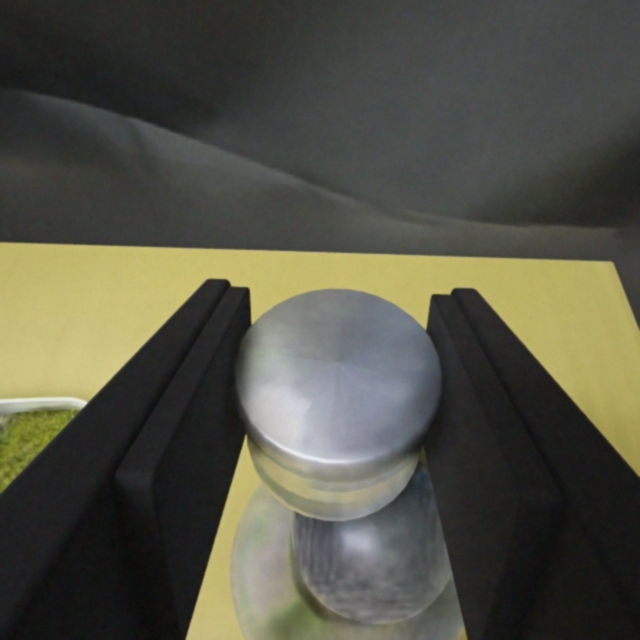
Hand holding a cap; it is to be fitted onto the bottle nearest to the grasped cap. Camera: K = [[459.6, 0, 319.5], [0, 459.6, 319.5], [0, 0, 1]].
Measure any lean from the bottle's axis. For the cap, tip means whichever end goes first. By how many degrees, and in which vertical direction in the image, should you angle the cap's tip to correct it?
6.8° up
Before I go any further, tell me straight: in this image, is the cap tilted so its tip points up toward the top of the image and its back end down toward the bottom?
No
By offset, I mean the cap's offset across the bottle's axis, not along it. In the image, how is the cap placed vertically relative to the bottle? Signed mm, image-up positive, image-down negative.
+13.8 mm
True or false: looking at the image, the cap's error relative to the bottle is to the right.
False
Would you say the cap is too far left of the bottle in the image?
Yes
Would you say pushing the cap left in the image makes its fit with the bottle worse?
Yes
